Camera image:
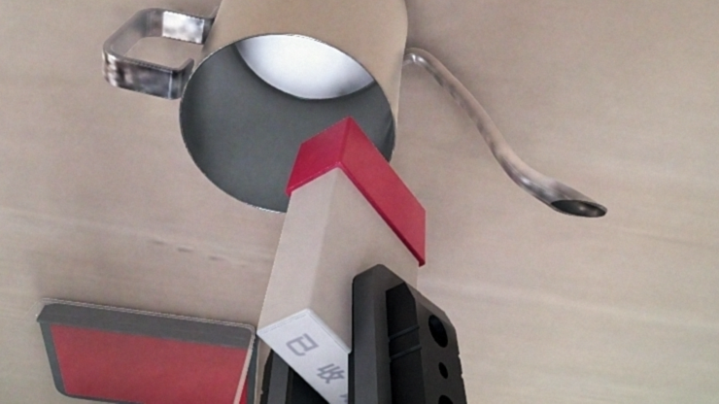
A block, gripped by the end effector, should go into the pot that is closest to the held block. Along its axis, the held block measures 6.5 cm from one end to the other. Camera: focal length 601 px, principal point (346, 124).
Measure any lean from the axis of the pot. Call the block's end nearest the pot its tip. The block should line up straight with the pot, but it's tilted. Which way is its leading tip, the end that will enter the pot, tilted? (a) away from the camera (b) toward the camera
a

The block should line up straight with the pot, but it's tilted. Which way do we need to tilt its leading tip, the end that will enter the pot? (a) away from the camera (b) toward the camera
b

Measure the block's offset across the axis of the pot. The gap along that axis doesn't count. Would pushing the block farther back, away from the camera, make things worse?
Yes

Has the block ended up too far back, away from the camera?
Yes

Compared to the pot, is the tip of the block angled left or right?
Right.

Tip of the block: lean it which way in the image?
Left

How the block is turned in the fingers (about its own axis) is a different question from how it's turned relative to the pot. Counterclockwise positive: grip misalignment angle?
-3°

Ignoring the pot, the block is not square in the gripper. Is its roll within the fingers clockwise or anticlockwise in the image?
Clockwise
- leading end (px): (364, 178)
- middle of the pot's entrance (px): (287, 132)
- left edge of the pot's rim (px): (180, 116)
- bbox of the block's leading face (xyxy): [299, 114, 426, 234]
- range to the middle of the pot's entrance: 17.6 cm
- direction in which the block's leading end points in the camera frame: [0.11, -0.51, 0.86]
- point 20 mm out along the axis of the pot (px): (276, 175)
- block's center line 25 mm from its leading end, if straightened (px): (360, 240)
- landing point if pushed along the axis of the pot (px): (365, 161)
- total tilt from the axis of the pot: 4 degrees
